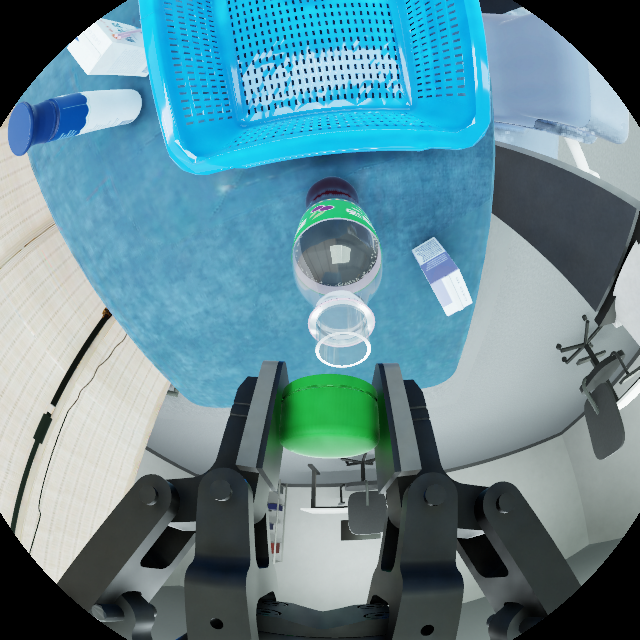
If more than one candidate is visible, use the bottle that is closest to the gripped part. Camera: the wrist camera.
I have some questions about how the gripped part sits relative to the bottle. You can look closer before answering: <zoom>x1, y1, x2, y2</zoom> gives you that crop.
<zoom>170, 190, 480, 500</zoom>
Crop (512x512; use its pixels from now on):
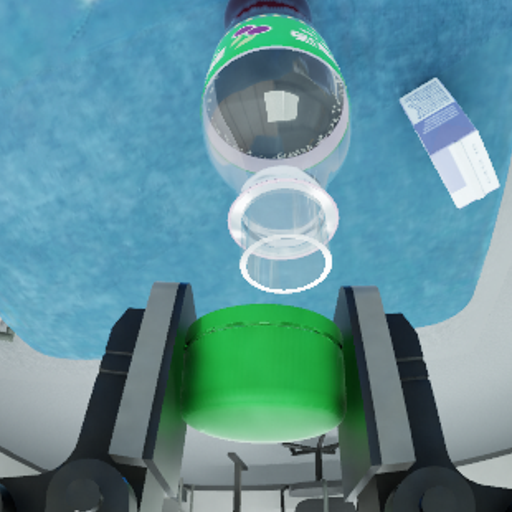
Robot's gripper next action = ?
Swing the gripped part's rear end 3° toward the camera, pivoting on its leading end. Shift the gripped part 5.6 mm right and 14.7 mm away from the camera. Then slide it straight on.
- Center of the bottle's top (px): (286,266)
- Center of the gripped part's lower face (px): (263,343)
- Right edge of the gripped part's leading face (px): (341,341)
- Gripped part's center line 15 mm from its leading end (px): (262,416)
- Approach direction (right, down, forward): [0.02, -0.68, 0.73]
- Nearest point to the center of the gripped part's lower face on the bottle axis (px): (291,374)
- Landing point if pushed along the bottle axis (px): (262,228)
